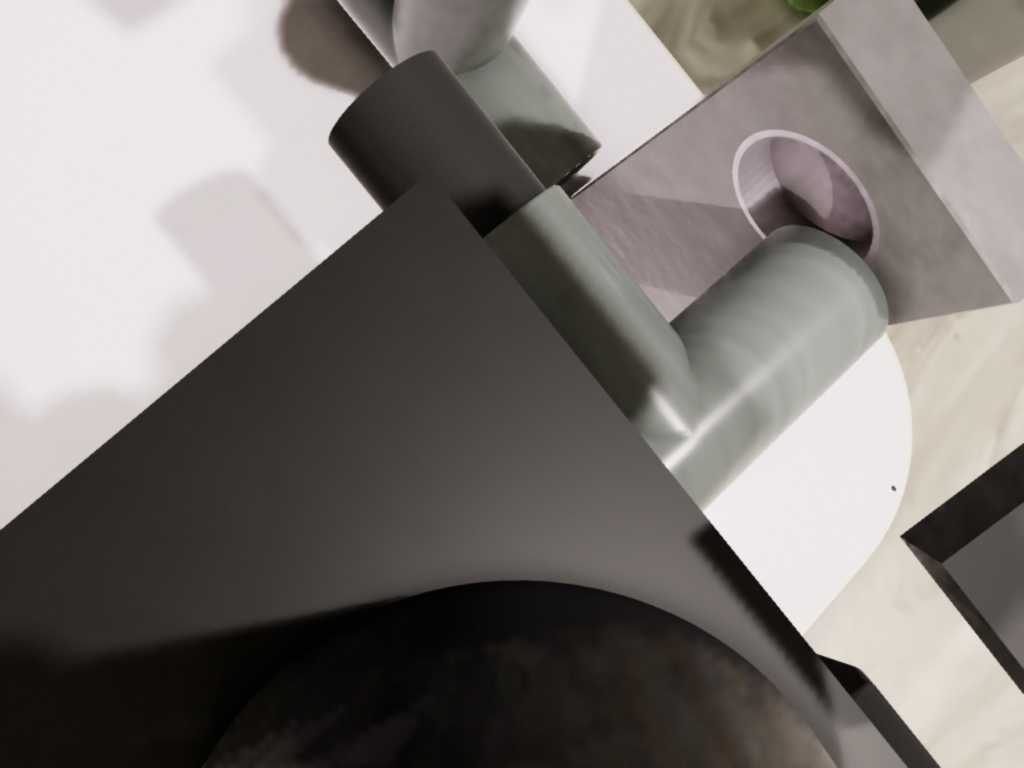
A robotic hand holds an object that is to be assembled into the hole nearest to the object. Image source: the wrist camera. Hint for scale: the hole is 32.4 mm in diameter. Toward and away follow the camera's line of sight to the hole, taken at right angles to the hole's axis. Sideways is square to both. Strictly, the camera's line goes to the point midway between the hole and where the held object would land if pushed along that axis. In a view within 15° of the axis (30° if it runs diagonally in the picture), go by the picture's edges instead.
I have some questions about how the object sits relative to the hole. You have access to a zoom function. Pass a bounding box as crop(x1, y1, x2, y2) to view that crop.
crop(560, 100, 1010, 550)
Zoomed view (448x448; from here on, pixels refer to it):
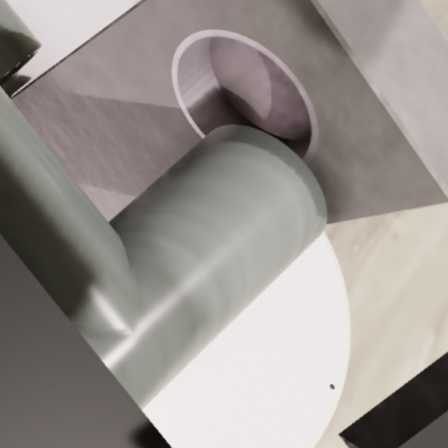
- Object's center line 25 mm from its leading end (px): (184, 257)

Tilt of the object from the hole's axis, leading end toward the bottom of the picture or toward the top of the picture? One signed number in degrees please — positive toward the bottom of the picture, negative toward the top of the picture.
0.9

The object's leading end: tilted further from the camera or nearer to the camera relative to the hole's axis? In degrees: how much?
0.3 degrees nearer

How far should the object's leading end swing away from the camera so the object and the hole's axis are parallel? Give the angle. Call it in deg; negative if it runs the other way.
0.3
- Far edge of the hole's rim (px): (208, 139)
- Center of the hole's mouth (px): (240, 105)

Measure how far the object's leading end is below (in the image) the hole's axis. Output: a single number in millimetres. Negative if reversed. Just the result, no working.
15

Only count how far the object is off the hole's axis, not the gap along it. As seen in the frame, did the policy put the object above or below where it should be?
Below
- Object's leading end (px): (262, 185)
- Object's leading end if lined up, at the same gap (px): (233, 112)
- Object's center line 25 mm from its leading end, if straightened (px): (186, 258)
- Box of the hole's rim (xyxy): [177, 36, 311, 170]

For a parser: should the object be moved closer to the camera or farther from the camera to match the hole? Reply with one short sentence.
It should be moved closer to the camera.

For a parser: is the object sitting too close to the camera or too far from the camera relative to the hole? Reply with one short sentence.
It is too far from the camera.
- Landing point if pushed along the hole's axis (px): (269, 178)
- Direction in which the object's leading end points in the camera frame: [0.73, -0.63, 0.26]
